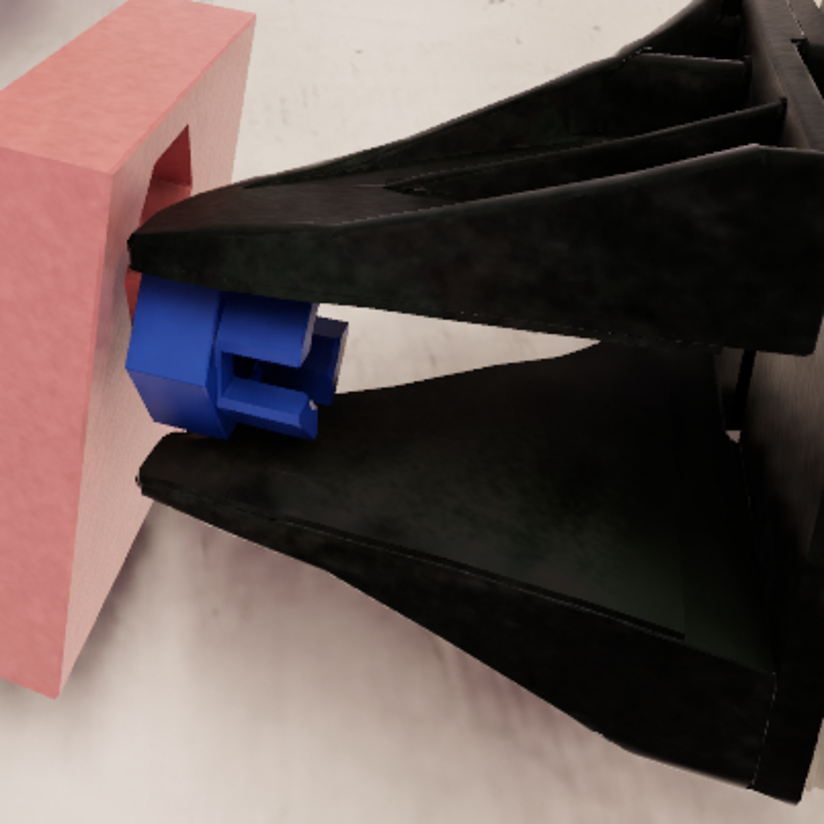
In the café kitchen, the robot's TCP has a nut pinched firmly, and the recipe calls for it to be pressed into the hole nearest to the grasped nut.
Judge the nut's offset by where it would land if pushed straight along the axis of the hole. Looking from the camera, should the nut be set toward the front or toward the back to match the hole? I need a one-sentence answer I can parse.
It should be set toward the back.
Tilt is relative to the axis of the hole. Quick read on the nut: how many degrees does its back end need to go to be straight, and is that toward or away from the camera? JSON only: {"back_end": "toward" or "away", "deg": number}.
{"back_end": "away", "deg": 10}
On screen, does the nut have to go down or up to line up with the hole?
Up
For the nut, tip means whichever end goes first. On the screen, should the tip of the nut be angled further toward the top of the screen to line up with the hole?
Yes
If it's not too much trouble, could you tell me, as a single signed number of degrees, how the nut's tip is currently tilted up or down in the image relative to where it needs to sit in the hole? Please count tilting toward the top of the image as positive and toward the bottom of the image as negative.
-4°
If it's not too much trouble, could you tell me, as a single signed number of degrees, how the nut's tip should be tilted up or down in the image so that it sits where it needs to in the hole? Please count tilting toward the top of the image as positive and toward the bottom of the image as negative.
+4°
